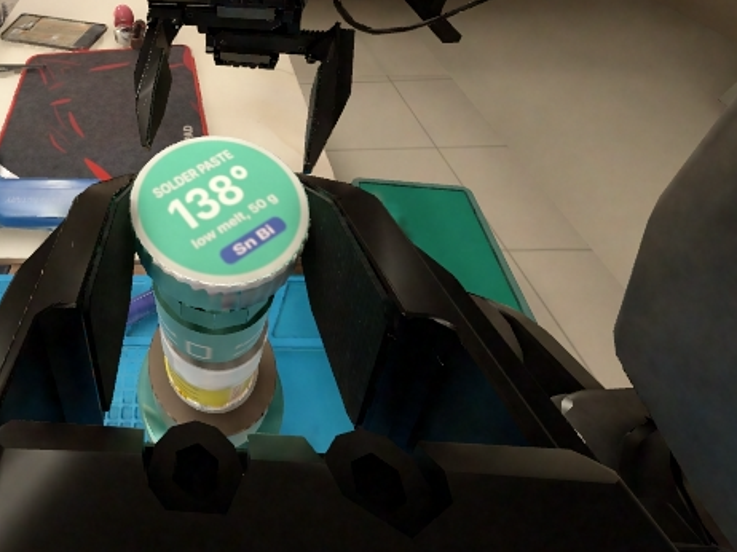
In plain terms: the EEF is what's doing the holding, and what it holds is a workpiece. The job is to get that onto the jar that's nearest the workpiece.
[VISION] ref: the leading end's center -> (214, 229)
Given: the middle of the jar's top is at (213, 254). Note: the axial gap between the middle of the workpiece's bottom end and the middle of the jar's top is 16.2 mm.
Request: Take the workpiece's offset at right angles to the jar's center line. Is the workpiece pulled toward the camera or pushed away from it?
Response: pulled
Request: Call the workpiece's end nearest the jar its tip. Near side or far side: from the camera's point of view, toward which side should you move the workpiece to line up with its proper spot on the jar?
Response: Far side
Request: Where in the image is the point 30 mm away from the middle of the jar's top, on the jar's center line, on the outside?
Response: (218, 178)
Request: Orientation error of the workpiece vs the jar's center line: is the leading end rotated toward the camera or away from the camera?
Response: away
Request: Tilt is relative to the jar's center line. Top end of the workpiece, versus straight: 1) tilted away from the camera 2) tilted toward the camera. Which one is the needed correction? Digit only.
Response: 1
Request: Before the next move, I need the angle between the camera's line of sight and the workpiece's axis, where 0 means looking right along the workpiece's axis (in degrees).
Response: 31°
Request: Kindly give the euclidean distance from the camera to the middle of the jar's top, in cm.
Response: 11.2 cm
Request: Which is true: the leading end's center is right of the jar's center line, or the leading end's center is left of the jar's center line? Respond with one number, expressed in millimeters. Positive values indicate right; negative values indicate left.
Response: 0.0
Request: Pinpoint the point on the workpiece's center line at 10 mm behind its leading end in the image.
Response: (216, 205)
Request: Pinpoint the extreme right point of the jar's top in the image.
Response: (276, 260)
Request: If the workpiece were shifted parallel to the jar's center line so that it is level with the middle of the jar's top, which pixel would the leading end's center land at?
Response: (212, 265)
